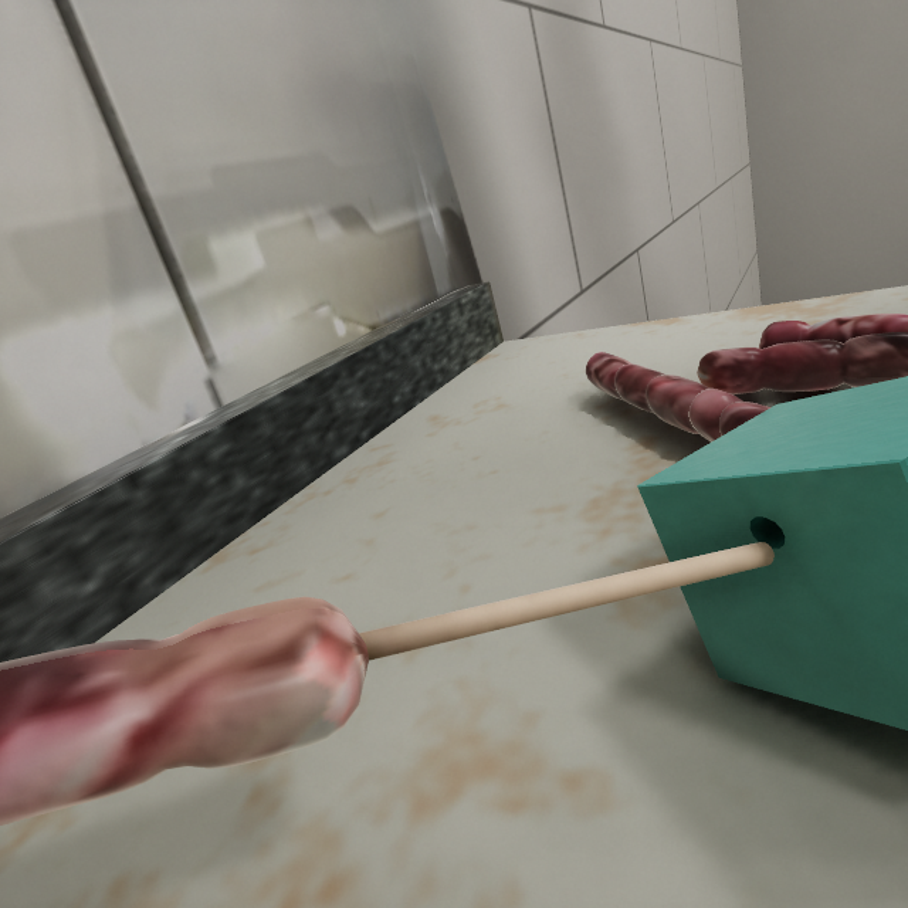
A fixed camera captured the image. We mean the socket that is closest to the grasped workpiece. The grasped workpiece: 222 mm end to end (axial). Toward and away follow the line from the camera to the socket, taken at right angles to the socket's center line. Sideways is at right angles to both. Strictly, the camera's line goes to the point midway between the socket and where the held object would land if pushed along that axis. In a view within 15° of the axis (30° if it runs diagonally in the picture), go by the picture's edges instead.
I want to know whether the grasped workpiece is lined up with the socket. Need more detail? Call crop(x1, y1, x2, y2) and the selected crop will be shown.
crop(650, 490, 850, 690)
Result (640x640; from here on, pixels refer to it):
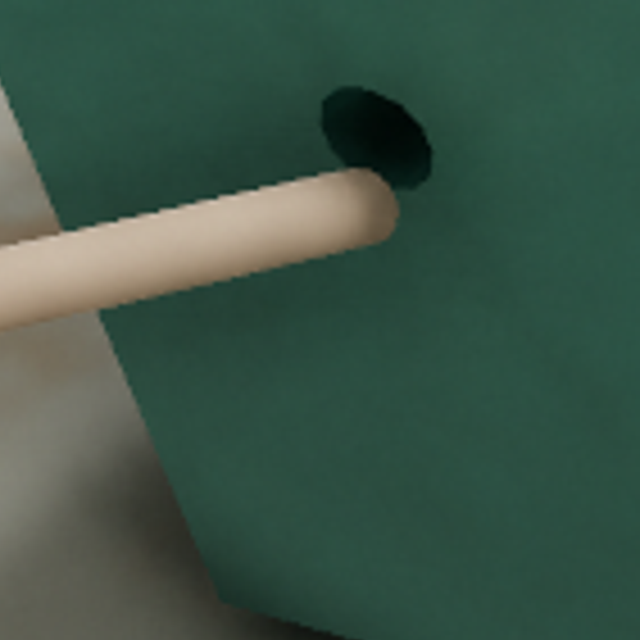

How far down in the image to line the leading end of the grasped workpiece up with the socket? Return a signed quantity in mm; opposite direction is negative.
-2.8

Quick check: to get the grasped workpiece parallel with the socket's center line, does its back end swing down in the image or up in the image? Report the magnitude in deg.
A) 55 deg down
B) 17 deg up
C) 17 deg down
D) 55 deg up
C

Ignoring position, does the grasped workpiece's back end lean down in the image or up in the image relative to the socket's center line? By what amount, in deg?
up, 17 deg

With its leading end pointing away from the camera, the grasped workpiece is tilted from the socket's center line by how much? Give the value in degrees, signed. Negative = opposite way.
0

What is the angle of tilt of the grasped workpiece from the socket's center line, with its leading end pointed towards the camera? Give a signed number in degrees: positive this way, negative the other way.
0
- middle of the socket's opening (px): [375, 138]
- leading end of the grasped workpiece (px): [375, 202]
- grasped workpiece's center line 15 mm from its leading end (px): [147, 258]
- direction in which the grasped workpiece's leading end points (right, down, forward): [0.95, -0.16, 0.27]
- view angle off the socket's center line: 47 deg
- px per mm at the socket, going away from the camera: 12.5
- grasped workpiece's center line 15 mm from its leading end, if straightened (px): [195, 333]
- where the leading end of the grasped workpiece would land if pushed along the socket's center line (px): [408, 178]
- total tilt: 17 deg
